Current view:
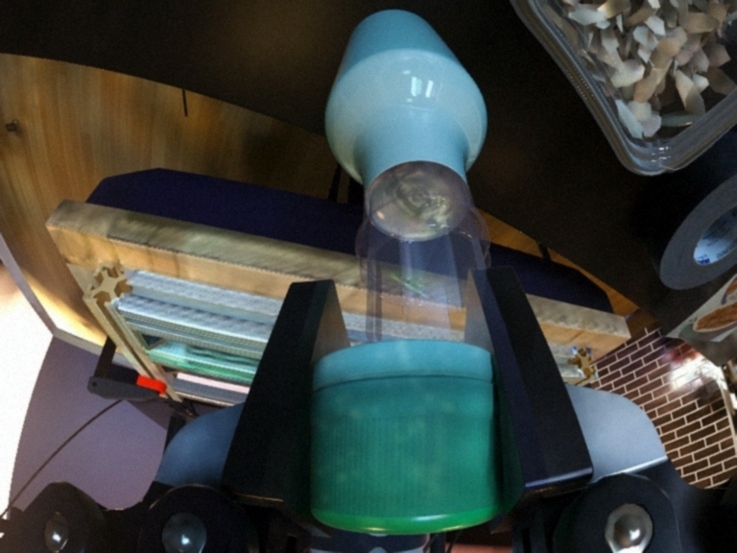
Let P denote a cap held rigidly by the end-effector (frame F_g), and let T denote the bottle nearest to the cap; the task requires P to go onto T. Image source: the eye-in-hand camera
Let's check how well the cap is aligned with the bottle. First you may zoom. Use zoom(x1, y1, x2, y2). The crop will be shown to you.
zoom(270, 203, 620, 553)
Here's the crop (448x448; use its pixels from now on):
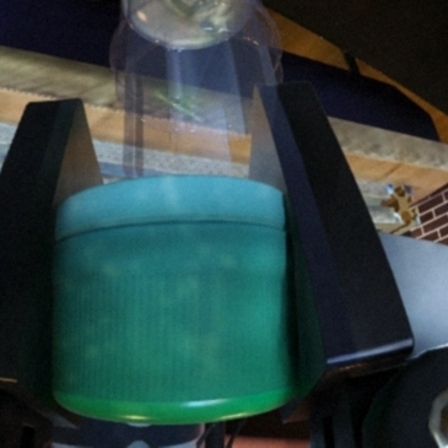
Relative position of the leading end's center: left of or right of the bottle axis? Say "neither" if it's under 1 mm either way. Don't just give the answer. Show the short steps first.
Leading end at (173, 217), bottle at (208, 177)
Gap along the axis ≈ 5.5 mm
Pushed straight on, it lands at (171, 173)
Its miss has a component of 36.1 px left
Scale that way ≈ 8.48 px/mm
Offset = 36.1 / 8.48 = 4.3 mm
=> Left
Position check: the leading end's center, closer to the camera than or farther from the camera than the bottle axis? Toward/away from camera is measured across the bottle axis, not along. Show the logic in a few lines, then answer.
Leading end at (173, 217), bottle at (208, 177)
Gap along the axis ≈ 5.5 mm
Pushed straight on, it lands at (171, 173)
Its miss has a component of 6.6 px closer to the camera
Scale that way ≈ 3.79 px/mm
Offset = 6.6 / 3.79 = 1.7 mm
=> Closer
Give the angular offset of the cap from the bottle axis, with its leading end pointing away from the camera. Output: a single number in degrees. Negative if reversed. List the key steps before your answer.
Leading end at (173, 217)
20 mm back along its center line: (176, 401)
If it were straight, that would be at (175, 402)
The difference has a component of 1.0 px farther from the camera
At about 0.72 px/mm, that's 1.0 / 0.72 = 1.4 mm
Its back end leans asin(1.4 / 20) = 4° that way, so its leading end points closer to the camera
=> -4
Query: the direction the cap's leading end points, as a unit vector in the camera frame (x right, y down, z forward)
[0.01, -0.83, 0.55]
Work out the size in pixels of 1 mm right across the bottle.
8.3
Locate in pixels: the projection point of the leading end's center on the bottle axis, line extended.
(211, 220)
